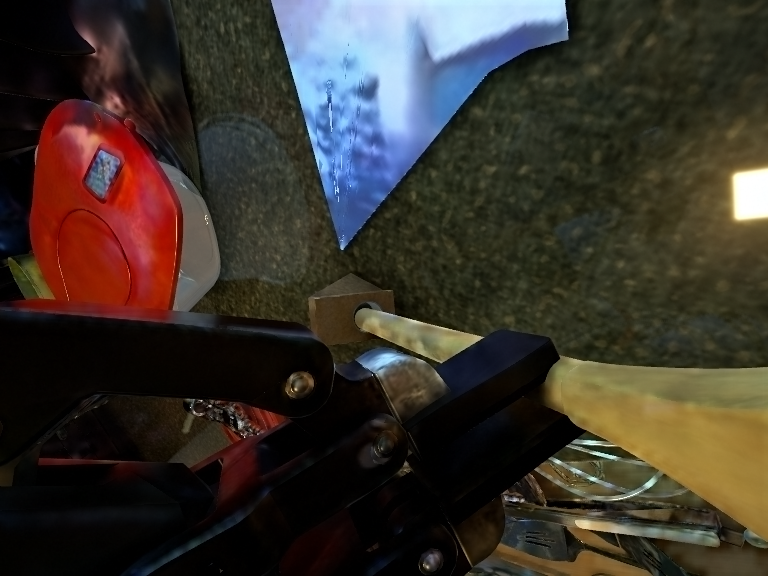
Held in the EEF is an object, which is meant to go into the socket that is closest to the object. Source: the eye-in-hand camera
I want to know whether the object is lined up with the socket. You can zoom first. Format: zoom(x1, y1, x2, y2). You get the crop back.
zoom(310, 280, 410, 380)
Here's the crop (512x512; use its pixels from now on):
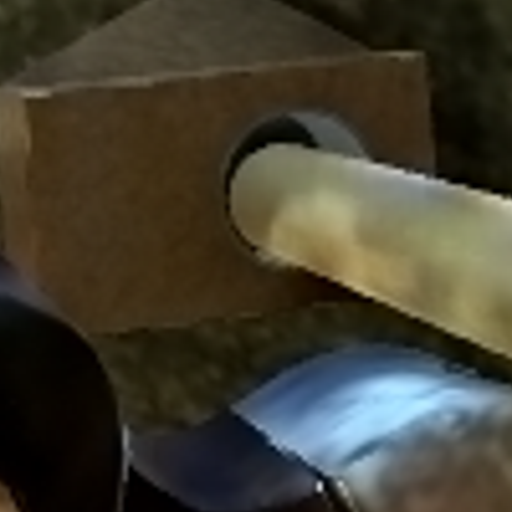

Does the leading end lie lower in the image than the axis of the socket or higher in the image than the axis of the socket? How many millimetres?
lower, 1.4 mm

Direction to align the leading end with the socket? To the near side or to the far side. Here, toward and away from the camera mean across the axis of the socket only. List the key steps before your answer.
Leading end at (279, 197), socket at (299, 190)
Gap along the axis ≈ 1.8 mm
Pushed straight in, it lands at (275, 196)
Its miss has a component of 21.7 px to the near side
Scale that way ≈ 8.0 px/mm
Offset = 21.7 / 8.0 = 2.7 mm
Final answer: far side

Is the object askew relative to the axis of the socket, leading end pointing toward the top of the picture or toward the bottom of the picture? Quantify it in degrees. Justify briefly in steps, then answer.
Leading end at (279, 197)
50 mm back along its center line: (407, 236)
If it were straight, that would be at (411, 230)
The difference has a component of 6.7 px toward the bottom of the picture
At about 10.25 px/mm, that's 6.7 / 10.25 = 0.7 mm
Its back end leans asin(0.7 / 50) = 1° that way, so its leading end points toward the top of the picture
Final answer: up, 1°

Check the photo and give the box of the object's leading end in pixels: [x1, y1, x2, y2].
[226, 143, 331, 251]

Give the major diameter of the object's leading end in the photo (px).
109 px

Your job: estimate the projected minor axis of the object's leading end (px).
104 px

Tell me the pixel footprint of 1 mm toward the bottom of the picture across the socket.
8.3

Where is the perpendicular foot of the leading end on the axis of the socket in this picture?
(303, 191)

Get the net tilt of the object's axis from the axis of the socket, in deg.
1°
